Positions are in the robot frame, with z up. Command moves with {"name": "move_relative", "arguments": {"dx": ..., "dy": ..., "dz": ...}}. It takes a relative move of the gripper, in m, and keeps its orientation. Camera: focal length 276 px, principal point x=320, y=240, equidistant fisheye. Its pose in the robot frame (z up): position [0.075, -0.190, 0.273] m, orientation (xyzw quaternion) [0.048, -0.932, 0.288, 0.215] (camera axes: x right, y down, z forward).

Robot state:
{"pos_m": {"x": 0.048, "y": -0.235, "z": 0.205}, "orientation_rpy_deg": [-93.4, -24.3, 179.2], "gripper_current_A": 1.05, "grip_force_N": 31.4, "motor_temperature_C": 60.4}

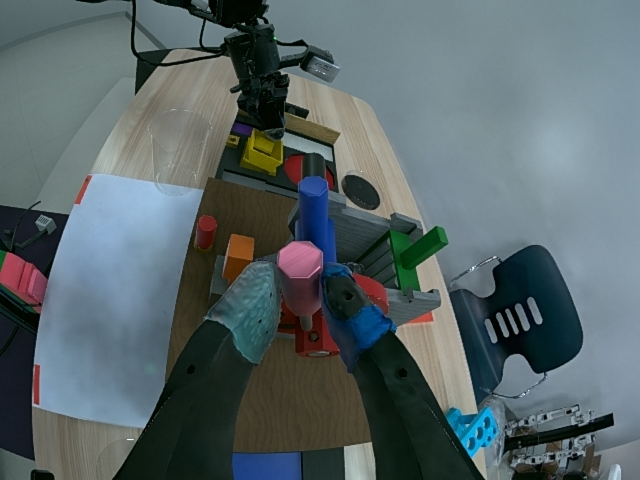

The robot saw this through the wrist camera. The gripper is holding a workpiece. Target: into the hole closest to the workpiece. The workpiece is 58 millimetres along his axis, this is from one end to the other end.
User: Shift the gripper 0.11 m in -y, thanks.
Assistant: {"name": "move_relative", "arguments": {"dx": 0.000, "dy": -0.110, "dz": 0.000}}
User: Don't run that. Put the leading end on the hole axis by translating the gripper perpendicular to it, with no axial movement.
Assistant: {"name": "move_relative", "arguments": {"dx": 0.000, "dy": 0.002, "dz": 0.000}}
